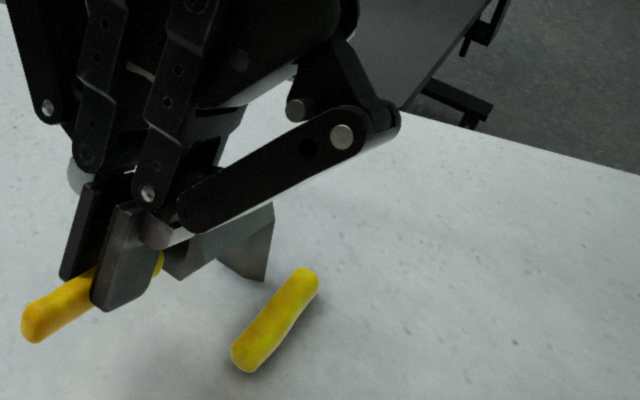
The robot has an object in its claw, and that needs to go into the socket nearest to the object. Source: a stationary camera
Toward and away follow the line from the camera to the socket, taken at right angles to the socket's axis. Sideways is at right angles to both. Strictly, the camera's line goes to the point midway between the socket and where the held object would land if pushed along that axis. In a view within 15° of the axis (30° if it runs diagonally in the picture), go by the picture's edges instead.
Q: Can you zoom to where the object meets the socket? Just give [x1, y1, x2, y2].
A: [30, 160, 230, 360]
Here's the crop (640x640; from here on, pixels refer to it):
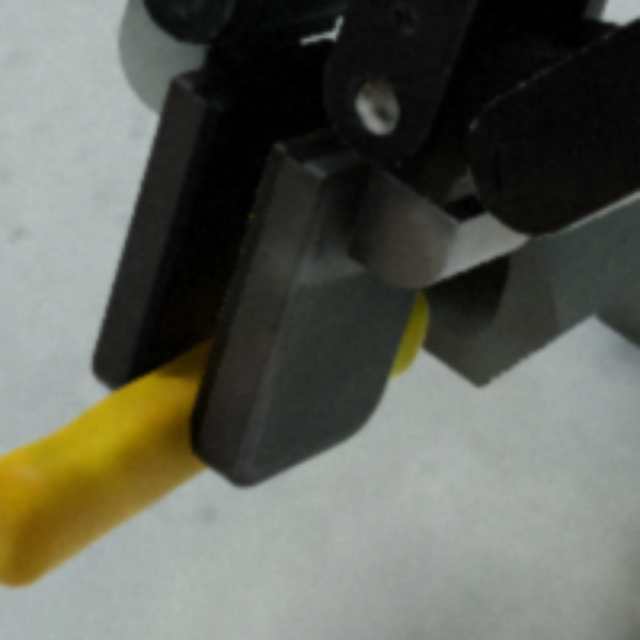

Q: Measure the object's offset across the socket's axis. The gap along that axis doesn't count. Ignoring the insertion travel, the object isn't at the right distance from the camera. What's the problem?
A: It's too far from the camera.

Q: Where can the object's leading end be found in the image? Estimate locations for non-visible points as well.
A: [400, 308]

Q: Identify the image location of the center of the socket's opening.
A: [450, 257]

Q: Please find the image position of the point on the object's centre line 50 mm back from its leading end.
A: [17, 517]

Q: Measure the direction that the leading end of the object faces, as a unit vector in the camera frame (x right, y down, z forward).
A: [0.48, -0.31, 0.82]

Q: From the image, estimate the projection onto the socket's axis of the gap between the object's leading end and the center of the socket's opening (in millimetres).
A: 1.9 mm

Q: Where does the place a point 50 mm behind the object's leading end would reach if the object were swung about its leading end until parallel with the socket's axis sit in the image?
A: [23, 525]

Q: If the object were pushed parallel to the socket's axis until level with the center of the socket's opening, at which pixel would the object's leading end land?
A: [411, 301]
